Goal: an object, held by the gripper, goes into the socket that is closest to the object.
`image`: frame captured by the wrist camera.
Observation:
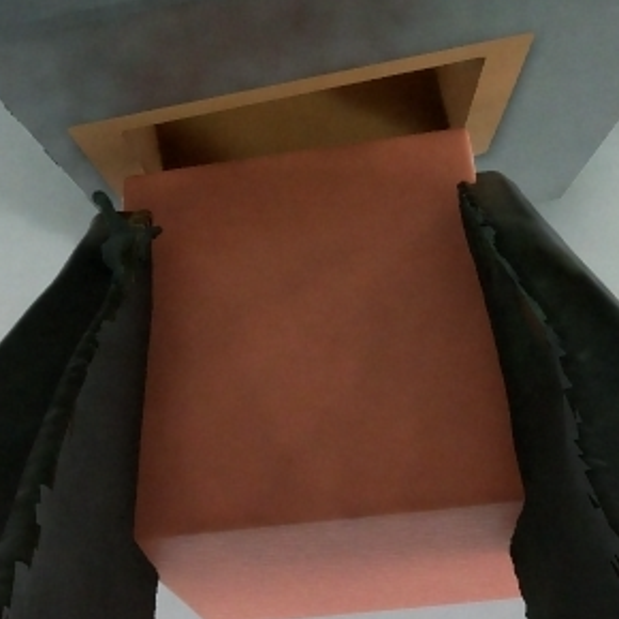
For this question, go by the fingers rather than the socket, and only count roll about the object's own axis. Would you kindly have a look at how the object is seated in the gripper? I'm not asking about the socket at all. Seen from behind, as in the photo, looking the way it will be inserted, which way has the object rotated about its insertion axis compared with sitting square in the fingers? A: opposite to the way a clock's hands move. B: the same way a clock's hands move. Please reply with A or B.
A
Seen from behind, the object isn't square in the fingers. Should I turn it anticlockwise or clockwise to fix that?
clockwise
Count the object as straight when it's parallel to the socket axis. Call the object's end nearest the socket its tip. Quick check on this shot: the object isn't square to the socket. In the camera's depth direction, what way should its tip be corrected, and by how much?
Toward the camera, 17°
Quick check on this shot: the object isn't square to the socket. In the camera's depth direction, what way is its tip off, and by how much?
Away from the camera, 17°
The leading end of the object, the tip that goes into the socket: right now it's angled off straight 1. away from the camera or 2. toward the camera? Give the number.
1
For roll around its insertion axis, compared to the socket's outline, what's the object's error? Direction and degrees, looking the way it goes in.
Counterclockwise 7°
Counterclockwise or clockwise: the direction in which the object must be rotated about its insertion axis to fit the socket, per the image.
clockwise
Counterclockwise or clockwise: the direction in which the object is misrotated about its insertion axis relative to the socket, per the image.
counterclockwise
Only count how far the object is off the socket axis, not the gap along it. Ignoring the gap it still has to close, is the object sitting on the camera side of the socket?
No
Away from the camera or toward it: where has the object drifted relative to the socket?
Away from it
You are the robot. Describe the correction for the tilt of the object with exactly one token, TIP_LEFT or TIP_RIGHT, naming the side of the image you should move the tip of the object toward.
TIP_LEFT
